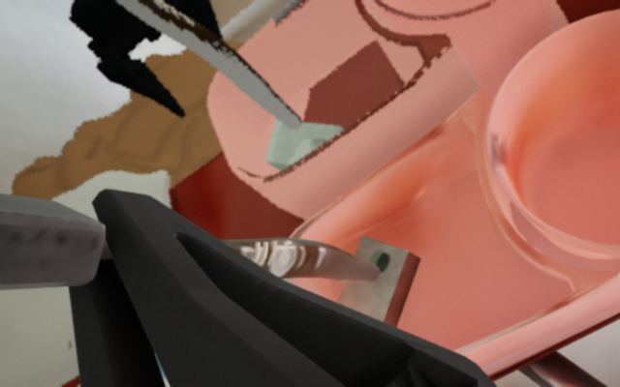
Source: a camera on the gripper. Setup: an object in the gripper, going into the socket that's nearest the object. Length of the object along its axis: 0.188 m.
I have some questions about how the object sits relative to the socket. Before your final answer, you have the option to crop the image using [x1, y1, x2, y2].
[320, 210, 430, 320]
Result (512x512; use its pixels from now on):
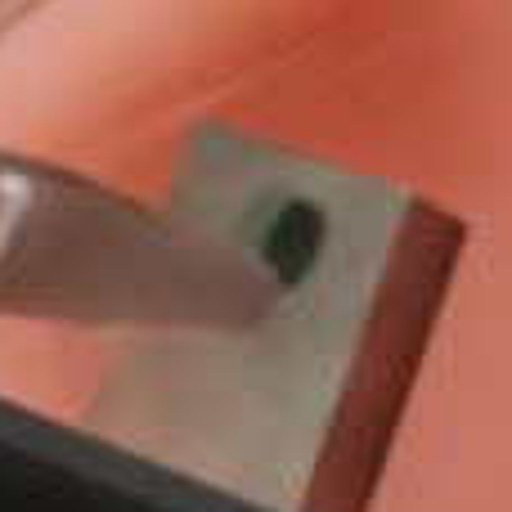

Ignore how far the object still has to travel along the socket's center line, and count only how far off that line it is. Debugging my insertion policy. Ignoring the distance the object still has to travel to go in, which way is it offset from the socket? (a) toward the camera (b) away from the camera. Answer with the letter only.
a

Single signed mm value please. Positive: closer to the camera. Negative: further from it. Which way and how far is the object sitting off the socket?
4.5

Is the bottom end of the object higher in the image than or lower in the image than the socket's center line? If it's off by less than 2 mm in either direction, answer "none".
Lower

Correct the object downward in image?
No

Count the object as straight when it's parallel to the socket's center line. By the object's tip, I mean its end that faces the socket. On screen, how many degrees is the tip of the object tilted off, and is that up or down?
4°, up

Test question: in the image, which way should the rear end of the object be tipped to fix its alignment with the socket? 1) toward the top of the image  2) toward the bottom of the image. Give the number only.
1

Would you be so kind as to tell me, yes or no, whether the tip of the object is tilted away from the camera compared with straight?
Yes

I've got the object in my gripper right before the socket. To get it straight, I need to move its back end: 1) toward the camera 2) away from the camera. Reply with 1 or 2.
2
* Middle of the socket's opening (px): (277, 236)
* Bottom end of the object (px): (242, 291)
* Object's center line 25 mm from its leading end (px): (162, 286)
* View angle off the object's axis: 16°
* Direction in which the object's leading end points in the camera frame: [0.39, 0.17, 0.91]
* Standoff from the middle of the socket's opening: 18.6 mm
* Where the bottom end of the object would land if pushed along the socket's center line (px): (296, 309)
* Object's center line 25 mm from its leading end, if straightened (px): (155, 263)
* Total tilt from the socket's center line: 5°
